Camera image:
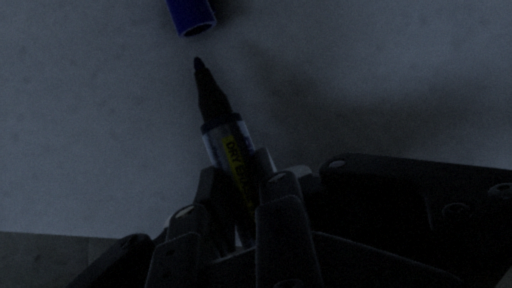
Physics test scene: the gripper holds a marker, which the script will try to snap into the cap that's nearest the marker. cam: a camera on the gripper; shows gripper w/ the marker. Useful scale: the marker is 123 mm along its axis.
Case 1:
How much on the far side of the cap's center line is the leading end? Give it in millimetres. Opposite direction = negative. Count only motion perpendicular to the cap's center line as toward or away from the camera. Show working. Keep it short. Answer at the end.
Leading end at x=195, y=57, cap at x=197, y=30
Gap along the axis ≈ 12.7 mm
Pushed straight in, it lands at x=184, y=29
Its miss has a component of 5.7 px toward the camera
Scale that way ≈ 0.58 px/mm
Offset = 5.7 / 0.58 = 9.8 mm
Answer: -9.8
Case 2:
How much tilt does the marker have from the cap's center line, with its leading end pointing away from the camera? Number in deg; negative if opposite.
13
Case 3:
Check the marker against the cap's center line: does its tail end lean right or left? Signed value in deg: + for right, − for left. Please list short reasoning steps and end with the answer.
Leading end at x=195, y=57
50 mm back along its center line: x=236, y=165
If it were straight, that would be at x=239, y=164
The difference has a component of 2.3 px left
At about 2.38 px/mm, that's 2.3 / 2.38 = 1.0 mm
Its tail end leans asin(1.0 / 50) = 1° that way, so its leading end points right
Answer: -1
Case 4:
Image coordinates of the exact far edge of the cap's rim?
x=199, y=33
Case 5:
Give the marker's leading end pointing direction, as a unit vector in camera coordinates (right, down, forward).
[-0.36, -0.92, 0.17]
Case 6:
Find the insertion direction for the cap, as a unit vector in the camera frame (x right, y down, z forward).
[-0.37, -0.93, -0.06]
